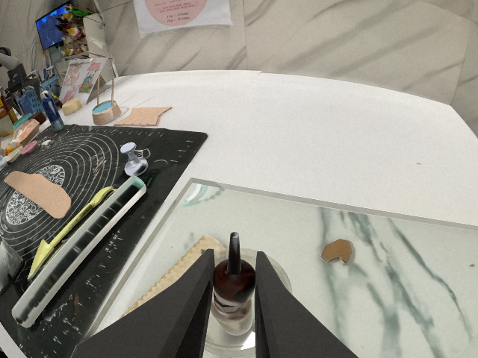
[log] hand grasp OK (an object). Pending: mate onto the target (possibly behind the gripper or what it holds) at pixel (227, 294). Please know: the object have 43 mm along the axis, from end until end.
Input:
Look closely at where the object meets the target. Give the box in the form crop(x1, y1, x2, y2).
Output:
crop(170, 200, 300, 330)
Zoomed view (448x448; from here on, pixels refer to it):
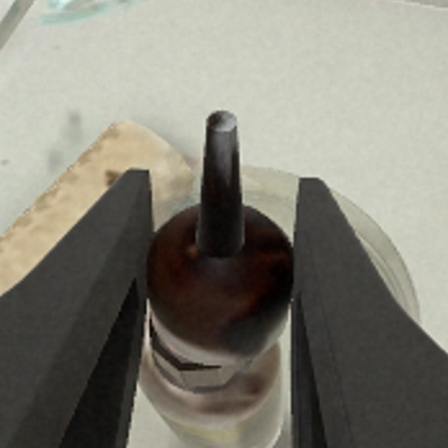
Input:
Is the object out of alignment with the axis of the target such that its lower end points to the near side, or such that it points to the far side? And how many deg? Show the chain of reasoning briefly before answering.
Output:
Lower end at (219, 310)
30 mm back along its center line: (220, 188)
If it were straight, that would be at (198, 225)
The difference has a component of 31.3 px to the far side
At about 7.41 px/mm, that's 31.3 / 7.41 = 4.2 mm
Its tail end leans asin(4.2 / 30) = 8° that way, so its lower end points to the near side
Final answer: 8° to the near side
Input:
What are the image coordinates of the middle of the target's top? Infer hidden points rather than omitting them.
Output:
(196, 326)
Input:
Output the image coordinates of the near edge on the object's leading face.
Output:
(239, 368)
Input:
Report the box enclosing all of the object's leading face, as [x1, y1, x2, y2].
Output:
[150, 254, 288, 369]
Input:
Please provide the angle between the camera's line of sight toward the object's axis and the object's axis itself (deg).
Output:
29
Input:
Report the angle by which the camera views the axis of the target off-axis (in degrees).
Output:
19
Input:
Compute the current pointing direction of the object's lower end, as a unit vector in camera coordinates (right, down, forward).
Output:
[-0.02, 0.83, 0.55]
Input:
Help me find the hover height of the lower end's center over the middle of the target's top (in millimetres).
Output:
6.9
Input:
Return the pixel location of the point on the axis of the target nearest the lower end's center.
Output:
(191, 311)
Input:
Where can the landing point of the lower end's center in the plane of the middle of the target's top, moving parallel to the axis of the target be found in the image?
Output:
(223, 324)
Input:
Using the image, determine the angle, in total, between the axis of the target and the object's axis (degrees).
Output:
11
